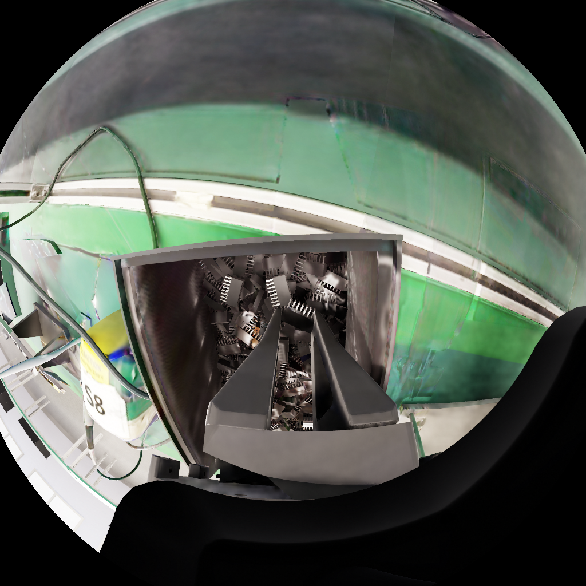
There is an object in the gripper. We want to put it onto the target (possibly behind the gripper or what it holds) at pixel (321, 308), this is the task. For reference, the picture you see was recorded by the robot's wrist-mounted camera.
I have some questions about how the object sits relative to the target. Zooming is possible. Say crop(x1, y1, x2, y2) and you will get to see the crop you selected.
crop(250, 260, 350, 360)
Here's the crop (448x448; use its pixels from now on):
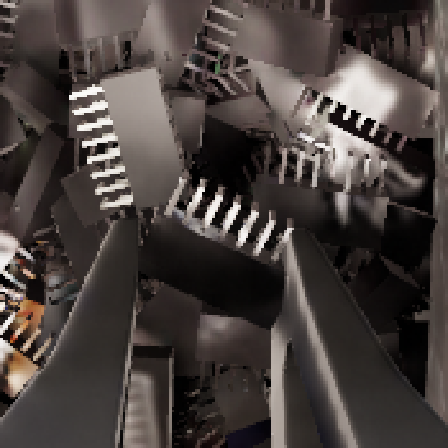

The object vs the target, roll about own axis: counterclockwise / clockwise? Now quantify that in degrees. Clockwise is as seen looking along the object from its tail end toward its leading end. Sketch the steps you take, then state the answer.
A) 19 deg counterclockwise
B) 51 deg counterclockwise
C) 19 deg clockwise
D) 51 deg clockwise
Across its leading end, its midline runs from (156, 210) to (293, 273)
Matched to the target, that would run from (150, 233) to (301, 251)
So it's rolled about 19° clockwise
Final answer: C

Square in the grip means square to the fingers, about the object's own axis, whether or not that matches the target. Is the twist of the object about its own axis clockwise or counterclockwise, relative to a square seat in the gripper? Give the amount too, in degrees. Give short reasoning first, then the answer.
Across its leading end, its midline runs from (156, 210) to (293, 273)
Square in the fingers, that would run from (149, 234) to (301, 250)
So it's rolled about 20° clockwise
Final answer: clockwise, 20 deg

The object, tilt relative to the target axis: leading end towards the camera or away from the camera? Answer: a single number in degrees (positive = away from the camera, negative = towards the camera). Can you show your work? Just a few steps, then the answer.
Leading end at (225, 242)
10 mm back along its center line: (220, 271)
If it were straight, that would be at (220, 269)
The difference has a component of 1.6 px away from the camera
At about 7.39 px/mm, that's 1.6 / 7.39 = 0.2 mm
Its tail end leans asin(0.2 / 10) = 1° that way, so its leading end points towards the camera
Final answer: -1

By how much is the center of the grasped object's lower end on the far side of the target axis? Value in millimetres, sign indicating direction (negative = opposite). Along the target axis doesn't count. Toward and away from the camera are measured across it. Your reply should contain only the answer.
-1.9
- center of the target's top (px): (318, 216)
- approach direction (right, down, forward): [0.10, -0.25, 0.96]
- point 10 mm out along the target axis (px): (320, 238)
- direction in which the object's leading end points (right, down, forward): [0.09, -0.27, 0.96]
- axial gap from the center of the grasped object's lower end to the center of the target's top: 19.3 mm
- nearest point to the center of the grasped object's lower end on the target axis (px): (321, 261)
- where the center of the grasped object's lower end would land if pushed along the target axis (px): (233, 200)
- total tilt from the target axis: 1 deg
